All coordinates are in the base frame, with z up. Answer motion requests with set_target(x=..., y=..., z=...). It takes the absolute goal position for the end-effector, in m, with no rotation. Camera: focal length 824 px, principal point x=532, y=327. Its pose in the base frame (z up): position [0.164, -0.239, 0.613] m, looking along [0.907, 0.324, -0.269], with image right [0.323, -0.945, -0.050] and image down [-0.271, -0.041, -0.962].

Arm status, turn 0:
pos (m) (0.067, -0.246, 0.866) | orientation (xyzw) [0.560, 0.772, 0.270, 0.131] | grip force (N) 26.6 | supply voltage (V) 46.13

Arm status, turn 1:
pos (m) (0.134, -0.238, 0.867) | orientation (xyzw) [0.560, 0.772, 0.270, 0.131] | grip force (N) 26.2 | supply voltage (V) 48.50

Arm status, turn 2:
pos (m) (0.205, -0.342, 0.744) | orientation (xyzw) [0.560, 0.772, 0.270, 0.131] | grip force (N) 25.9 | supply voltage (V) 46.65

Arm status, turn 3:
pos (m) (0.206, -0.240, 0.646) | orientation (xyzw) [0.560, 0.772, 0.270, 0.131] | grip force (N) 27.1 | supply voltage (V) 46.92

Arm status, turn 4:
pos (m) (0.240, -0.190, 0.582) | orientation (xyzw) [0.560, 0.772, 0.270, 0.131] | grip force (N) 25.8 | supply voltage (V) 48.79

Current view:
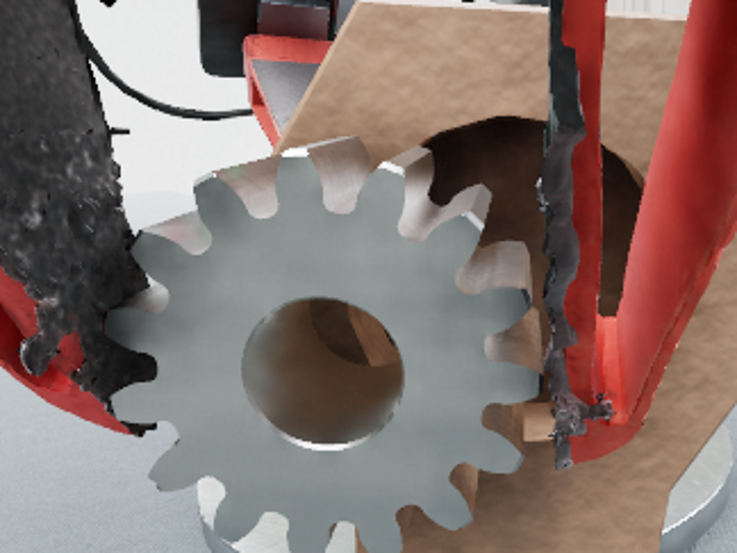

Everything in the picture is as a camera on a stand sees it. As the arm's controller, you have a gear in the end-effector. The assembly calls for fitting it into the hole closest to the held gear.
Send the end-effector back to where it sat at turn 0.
set_target(x=0.067, y=-0.246, z=0.866)
